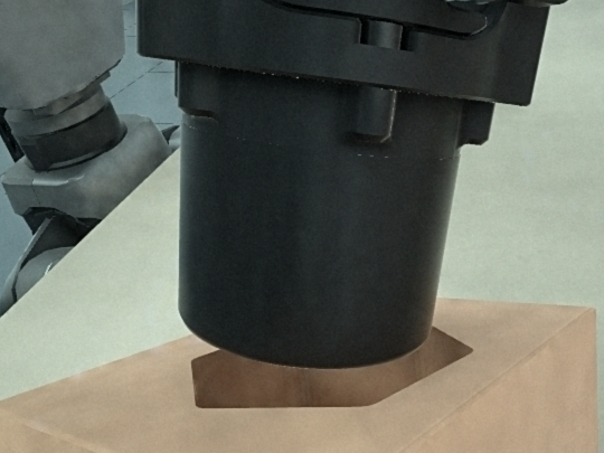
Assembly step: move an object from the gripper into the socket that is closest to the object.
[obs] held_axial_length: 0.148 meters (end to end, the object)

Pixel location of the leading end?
[307, 319]

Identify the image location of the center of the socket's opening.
[325, 355]

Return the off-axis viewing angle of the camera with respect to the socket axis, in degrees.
72

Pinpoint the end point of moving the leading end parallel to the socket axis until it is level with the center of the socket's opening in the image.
[312, 360]

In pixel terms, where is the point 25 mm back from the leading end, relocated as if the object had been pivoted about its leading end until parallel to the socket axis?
[290, 192]

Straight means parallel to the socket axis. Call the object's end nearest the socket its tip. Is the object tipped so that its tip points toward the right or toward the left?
Its tip points toward the left.

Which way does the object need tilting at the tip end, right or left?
Right

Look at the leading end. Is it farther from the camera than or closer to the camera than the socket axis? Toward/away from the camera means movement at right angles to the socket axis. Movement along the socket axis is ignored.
Closer

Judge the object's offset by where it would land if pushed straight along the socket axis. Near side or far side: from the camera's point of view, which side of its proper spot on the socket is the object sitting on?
Near side

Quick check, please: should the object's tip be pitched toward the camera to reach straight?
Yes

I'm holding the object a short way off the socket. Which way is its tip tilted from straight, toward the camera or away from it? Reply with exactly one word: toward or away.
away
